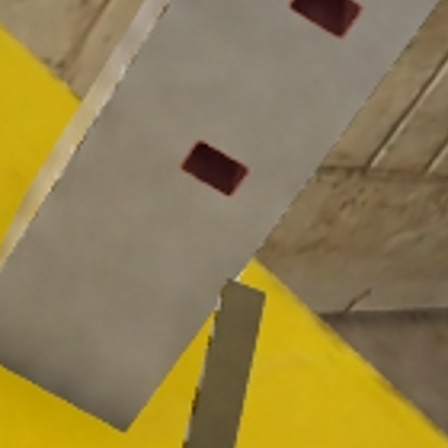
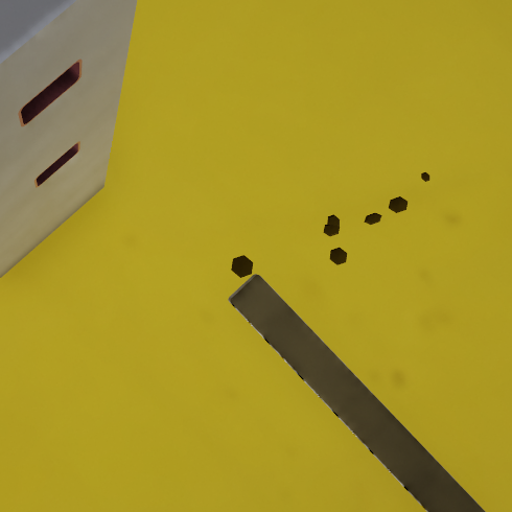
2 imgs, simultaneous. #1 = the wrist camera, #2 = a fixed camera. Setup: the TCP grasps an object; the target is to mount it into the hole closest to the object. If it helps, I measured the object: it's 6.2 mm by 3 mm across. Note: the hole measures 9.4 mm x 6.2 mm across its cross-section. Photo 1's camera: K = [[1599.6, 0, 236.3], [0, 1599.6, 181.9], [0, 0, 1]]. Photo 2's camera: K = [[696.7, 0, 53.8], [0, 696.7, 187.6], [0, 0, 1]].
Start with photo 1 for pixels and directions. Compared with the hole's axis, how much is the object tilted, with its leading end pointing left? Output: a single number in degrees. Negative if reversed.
-1
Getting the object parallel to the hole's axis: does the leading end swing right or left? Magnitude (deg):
1° left
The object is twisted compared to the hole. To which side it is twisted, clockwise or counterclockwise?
Counterclockwise
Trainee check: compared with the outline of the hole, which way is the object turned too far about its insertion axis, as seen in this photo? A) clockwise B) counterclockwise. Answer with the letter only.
B
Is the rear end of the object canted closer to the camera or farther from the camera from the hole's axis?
Farther
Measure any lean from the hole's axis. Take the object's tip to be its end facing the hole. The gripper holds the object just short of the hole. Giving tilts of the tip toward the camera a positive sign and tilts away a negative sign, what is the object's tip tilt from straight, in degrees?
+5°
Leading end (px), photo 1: (243, 291)
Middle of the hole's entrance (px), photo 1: (214, 168)
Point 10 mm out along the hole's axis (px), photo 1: (206, 198)
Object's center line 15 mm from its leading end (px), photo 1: (228, 358)
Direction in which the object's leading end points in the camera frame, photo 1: [0.14, -0.54, 0.83]
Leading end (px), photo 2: (242, 286)
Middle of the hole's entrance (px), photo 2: (57, 164)
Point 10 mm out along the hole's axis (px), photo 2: (97, 207)
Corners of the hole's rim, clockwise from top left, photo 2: (35, 178), (78, 141), (78, 152), (37, 187)
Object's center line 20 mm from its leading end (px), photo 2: (334, 383)
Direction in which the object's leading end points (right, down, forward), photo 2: [-0.68, -0.73, 0.11]
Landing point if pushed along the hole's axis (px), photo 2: (92, 128)
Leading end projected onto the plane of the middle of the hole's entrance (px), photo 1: (267, 176)
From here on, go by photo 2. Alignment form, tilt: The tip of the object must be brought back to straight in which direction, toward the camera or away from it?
The tip must be brought back 5° away from the camera.
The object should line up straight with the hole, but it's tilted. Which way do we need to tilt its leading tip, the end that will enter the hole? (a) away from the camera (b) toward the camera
a
